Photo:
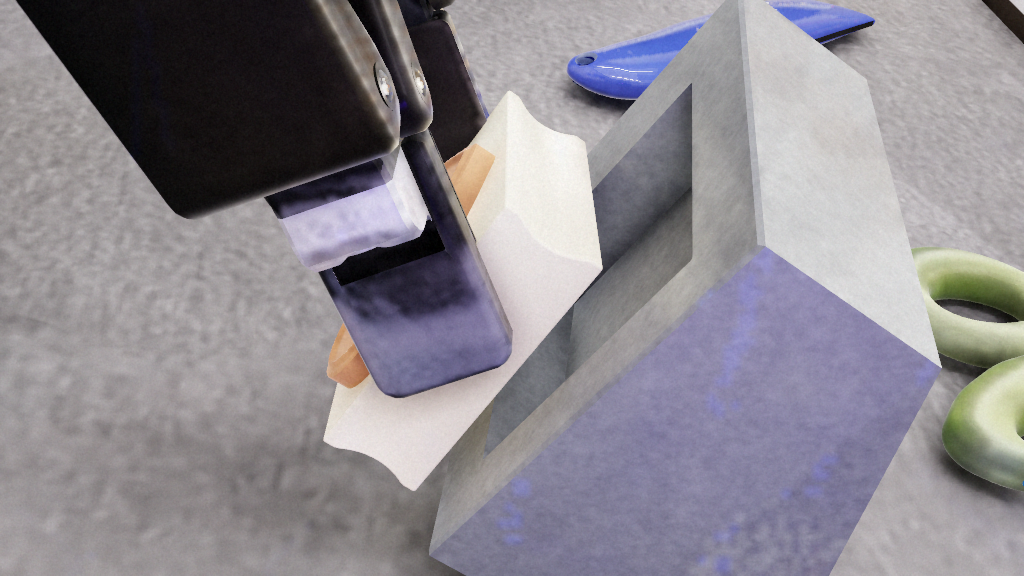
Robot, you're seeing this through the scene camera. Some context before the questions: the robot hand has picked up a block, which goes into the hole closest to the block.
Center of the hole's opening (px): (590,265)
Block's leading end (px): (505,306)
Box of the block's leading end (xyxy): [414, 142, 604, 493]
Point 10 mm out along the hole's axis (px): (542,233)
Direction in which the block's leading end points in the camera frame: [0.81, 0.51, 0.27]
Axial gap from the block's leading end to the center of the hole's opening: 5.4 mm
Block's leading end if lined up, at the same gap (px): (564,248)
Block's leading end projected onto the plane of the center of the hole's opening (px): (530,322)

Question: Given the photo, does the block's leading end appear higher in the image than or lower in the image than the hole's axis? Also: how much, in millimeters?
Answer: Lower, 13.8 mm

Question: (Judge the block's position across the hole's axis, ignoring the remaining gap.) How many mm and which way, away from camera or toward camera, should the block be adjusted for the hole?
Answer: 11.1 mm toward the camera.

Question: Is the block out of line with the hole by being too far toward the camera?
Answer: No

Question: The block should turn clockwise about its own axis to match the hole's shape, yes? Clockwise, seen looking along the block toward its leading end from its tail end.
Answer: Yes

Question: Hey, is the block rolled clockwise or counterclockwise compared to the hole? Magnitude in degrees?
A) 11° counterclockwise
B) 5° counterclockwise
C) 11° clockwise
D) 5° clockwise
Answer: A

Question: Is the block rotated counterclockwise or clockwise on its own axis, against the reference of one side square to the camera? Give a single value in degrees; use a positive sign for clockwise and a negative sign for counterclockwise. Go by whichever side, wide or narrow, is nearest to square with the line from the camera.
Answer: 25
